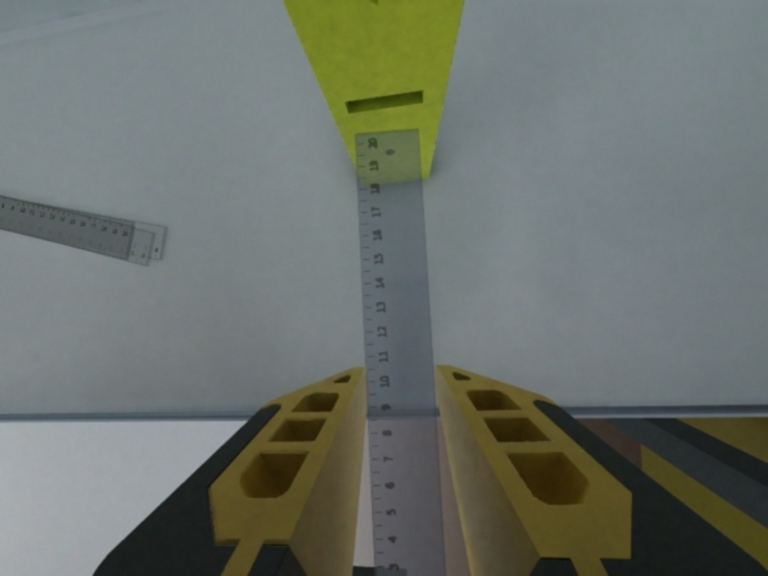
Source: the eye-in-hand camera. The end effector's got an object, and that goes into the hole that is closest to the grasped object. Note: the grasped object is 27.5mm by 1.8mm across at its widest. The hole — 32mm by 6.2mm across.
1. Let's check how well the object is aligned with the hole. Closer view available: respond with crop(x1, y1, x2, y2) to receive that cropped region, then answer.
crop(170, 70, 500, 400)
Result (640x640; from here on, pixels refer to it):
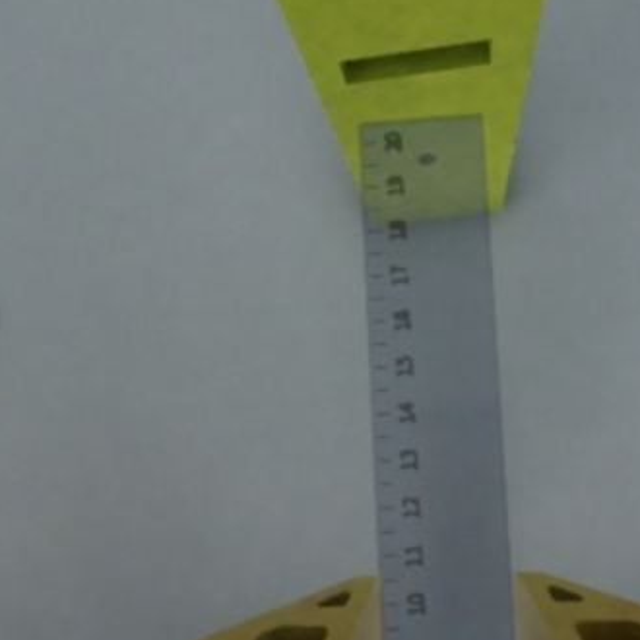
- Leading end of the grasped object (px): x=420, y=120
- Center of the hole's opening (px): x=415, y=62
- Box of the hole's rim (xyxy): [338, 38, 493, 84]
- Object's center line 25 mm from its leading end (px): x=426, y=229
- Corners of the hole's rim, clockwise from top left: x=338, y=61, x=493, y=38, x=490, y=64, x=346, y=84
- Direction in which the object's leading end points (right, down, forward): [-0.05, -1.00, 0.06]

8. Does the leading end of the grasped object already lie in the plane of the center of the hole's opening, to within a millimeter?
No
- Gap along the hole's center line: 9.2 mm
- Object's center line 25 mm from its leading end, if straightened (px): x=427, y=232
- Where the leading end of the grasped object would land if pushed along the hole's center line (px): x=417, y=79

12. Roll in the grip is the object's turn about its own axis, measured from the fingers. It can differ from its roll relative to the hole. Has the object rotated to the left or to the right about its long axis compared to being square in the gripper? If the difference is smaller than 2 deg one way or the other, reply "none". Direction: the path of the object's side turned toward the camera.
none

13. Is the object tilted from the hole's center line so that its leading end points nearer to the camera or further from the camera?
Further

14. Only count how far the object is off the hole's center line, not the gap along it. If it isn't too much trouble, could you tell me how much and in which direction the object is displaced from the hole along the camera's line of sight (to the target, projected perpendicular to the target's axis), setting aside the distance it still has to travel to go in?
4.6 mm away from the camera

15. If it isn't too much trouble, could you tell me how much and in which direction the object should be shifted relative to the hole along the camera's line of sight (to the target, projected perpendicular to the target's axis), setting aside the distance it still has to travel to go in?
4.6 mm toward the camera

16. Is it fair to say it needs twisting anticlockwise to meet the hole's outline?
Yes
